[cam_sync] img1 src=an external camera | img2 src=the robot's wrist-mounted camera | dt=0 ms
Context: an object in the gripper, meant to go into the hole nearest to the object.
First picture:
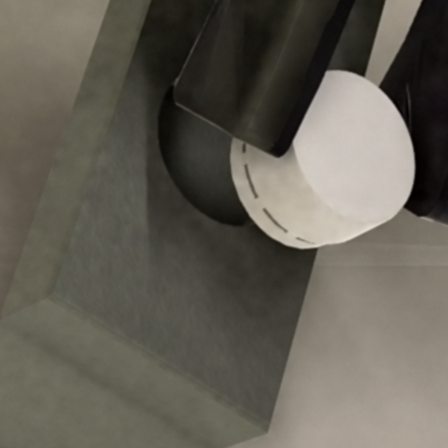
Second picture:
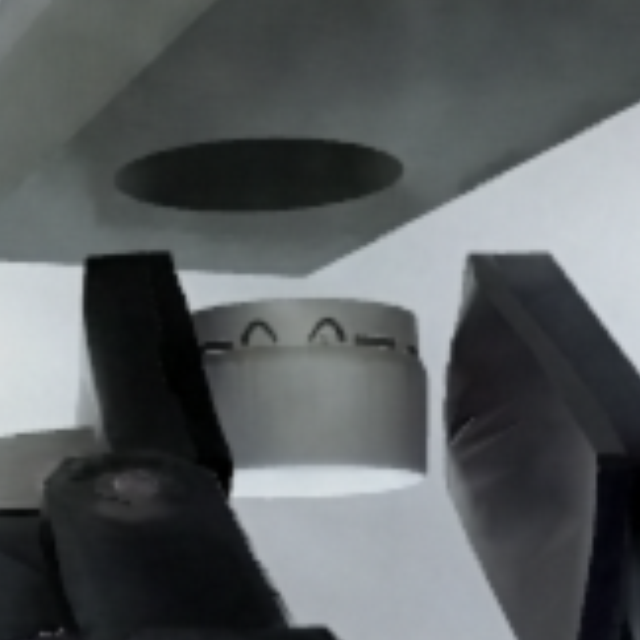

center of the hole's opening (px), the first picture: [225, 145]
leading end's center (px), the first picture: [290, 175]
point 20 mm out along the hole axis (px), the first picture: [316, 100]
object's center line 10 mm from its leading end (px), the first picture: [338, 153]
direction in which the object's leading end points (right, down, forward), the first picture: [-0.55, 0.31, 0.77]
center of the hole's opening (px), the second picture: [256, 177]
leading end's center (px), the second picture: [289, 322]
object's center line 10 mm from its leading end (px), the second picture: [293, 441]
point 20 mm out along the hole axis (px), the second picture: [262, 422]
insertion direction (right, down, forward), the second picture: [0.00, -0.99, 0.17]
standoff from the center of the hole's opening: 10.6 mm
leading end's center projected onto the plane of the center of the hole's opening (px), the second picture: [286, 198]
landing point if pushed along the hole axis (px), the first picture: [242, 197]
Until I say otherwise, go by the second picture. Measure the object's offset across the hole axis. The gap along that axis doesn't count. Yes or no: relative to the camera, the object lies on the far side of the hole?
Yes
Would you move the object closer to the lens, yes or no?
Yes
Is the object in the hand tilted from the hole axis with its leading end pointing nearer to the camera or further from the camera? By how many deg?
0°
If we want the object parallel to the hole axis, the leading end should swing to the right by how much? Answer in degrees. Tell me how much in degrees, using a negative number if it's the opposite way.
0
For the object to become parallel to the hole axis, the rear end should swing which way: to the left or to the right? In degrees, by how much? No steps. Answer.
0°
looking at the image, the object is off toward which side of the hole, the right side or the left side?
the right side
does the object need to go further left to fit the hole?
yes
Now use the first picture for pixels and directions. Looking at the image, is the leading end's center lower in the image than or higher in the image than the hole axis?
lower
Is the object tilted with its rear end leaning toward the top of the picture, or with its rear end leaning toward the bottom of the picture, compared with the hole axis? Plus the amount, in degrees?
0°
